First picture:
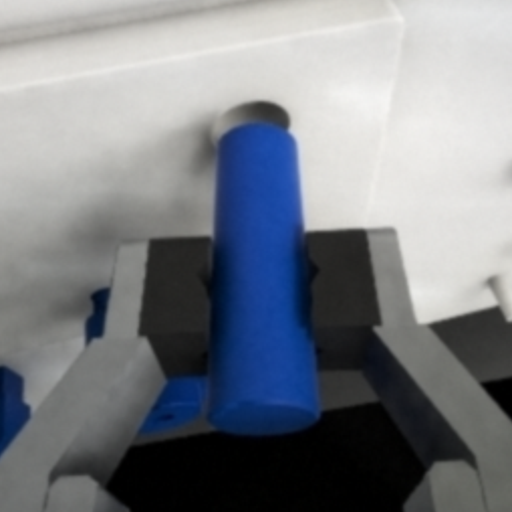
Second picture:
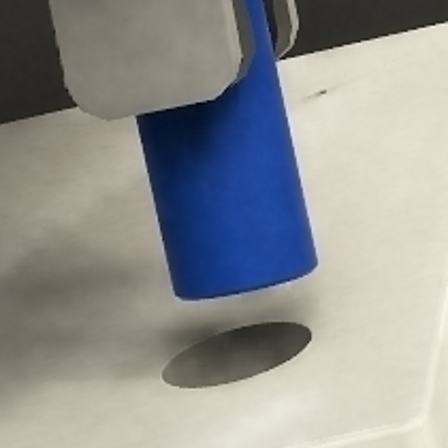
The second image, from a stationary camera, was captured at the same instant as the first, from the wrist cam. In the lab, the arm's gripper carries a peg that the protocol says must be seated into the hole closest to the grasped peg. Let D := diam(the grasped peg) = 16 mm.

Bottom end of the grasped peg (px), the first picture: [257, 148]
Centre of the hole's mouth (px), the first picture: [250, 130]
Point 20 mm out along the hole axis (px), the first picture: [273, 209]
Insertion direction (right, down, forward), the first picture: [-0.23, -0.73, 0.64]
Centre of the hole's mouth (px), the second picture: [236, 353]
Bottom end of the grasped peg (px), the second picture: [247, 283]
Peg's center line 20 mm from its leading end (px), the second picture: [208, 104]
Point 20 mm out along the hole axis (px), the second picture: [187, 185]
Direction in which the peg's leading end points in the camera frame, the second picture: [0.20, 0.98, 0.09]
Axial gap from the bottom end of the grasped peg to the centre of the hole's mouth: 8 mm
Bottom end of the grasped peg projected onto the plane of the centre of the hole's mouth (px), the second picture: [265, 346]
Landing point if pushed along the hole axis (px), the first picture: [248, 120]

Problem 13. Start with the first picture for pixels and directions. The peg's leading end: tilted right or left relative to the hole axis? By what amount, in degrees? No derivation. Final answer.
Right, 11 degrees

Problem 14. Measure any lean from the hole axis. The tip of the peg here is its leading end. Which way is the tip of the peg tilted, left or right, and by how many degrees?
Right, 11 degrees

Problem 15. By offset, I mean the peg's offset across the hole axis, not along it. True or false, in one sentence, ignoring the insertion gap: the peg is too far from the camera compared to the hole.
False, it is not too far from the camera.

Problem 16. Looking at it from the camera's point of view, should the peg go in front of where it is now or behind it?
behind

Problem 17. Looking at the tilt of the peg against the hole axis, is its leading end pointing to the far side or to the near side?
Far side

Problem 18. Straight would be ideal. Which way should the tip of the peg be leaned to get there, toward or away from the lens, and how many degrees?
Toward the lens, 3°
